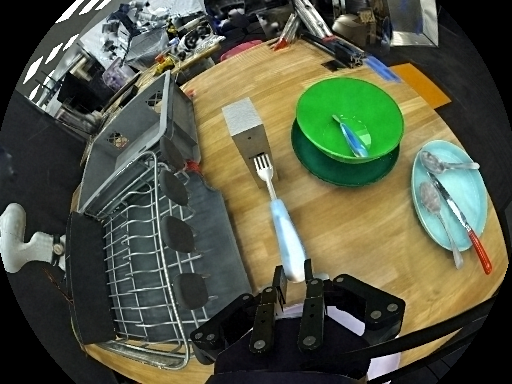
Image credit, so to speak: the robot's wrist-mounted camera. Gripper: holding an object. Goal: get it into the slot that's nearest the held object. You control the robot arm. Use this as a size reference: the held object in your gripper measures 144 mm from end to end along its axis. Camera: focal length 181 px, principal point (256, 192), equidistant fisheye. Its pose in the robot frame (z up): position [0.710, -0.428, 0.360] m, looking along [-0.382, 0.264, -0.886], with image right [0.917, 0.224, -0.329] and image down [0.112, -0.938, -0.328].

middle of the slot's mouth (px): (256, 155)
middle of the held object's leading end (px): (260, 156)
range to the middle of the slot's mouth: 21.4 cm
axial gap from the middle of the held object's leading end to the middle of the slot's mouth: 3.4 mm
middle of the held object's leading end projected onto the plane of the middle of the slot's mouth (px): (259, 154)

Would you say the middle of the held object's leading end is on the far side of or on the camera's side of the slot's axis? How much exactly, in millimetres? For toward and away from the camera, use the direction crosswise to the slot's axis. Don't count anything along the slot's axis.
0.7 mm to the camera's side

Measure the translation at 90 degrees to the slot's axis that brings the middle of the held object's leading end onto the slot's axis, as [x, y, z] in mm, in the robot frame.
[-3.2, -2.1, -0.3]

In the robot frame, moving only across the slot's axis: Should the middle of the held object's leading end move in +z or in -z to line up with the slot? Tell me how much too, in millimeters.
0.3 mm -z

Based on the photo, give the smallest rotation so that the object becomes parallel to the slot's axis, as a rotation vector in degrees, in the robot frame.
[-4, -2, 4]

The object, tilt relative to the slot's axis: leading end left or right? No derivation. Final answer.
right

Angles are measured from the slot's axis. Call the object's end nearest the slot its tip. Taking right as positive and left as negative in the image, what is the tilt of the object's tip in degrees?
4°
